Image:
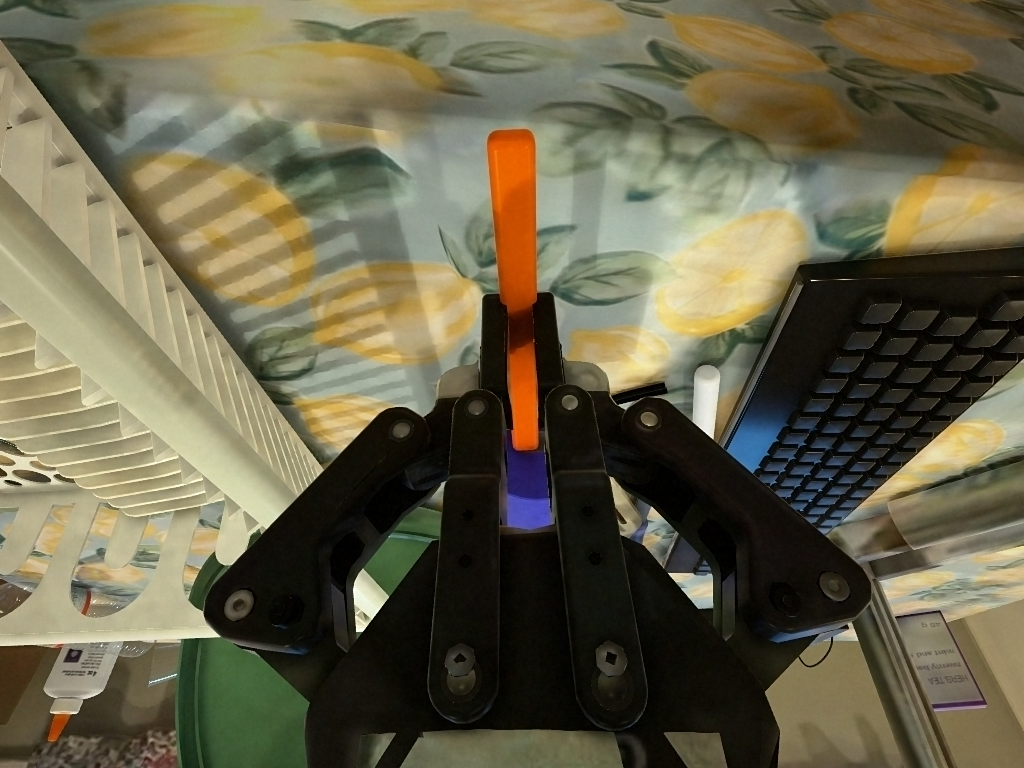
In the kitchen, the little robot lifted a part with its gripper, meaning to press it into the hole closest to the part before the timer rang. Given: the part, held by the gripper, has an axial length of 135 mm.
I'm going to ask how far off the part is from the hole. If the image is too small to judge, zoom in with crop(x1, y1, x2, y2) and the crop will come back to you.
crop(460, 380, 560, 480)
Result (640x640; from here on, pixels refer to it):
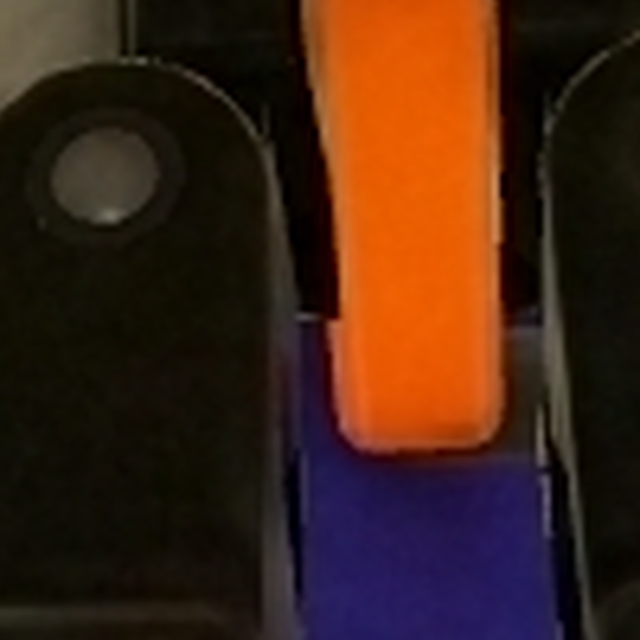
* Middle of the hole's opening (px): [487, 395]
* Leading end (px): [419, 418]
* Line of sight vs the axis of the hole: 31°
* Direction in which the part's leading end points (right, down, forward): [0.05, 0.61, 0.79]
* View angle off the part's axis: 31°
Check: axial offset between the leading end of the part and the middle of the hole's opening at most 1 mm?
Yes
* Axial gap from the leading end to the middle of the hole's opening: 1 mm
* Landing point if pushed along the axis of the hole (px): [420, 422]
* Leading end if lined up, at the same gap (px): [487, 391]
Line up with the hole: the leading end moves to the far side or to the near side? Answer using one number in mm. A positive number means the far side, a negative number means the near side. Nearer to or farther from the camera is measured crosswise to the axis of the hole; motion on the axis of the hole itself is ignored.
2
